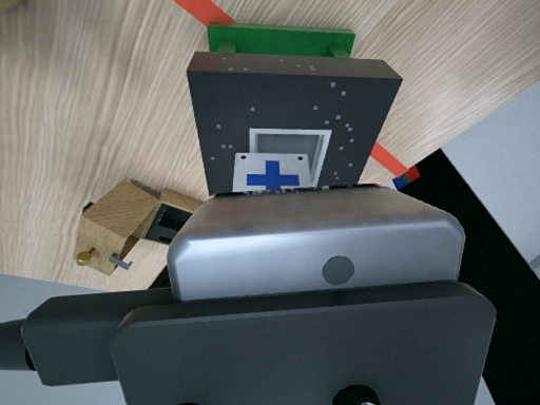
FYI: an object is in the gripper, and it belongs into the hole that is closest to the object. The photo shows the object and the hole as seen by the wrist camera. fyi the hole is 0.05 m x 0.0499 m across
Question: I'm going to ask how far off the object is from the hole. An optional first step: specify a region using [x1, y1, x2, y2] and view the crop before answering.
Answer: [180, 70, 360, 250]
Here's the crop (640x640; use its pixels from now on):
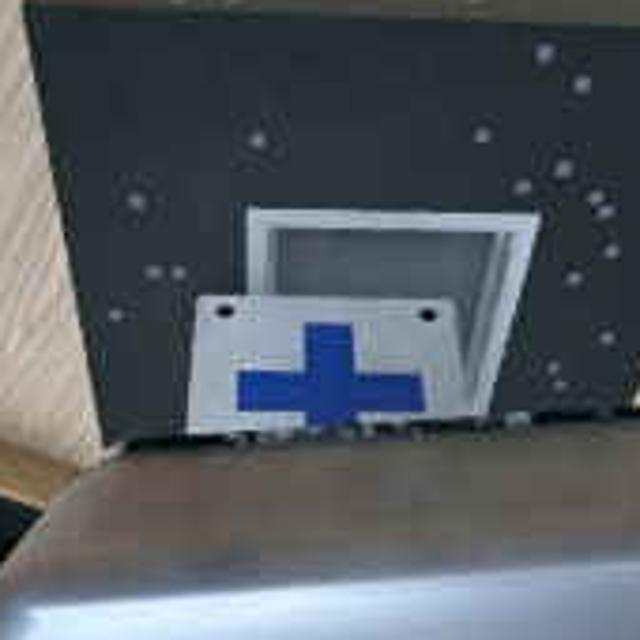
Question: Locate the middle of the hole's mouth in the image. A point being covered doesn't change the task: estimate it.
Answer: [379, 329]
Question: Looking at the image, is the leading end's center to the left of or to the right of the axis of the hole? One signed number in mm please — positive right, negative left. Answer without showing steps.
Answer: -13.8
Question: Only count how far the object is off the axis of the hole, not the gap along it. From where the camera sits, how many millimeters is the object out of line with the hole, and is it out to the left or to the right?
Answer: 13.8 mm, to the left
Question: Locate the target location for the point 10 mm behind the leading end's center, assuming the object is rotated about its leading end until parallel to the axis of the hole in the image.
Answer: [323, 408]
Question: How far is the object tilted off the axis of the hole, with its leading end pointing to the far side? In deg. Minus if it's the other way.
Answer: -7.9
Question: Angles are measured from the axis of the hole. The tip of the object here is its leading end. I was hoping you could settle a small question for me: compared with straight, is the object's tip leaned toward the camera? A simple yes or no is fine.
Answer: Yes
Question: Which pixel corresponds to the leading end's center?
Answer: [320, 375]
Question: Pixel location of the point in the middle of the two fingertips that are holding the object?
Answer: [326, 457]
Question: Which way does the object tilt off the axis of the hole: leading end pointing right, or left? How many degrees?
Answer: 2.7° right
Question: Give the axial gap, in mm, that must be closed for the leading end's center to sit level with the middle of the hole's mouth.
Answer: 14.5 mm
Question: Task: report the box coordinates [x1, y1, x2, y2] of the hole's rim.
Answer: [265, 227, 516, 411]
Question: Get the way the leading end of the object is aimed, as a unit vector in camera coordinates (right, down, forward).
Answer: [-0.02, -0.83, 0.56]
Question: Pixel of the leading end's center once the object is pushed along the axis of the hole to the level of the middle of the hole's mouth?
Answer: [316, 331]
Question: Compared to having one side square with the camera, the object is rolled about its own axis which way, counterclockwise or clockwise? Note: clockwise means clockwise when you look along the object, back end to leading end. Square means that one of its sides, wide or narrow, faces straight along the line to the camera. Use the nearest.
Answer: clockwise
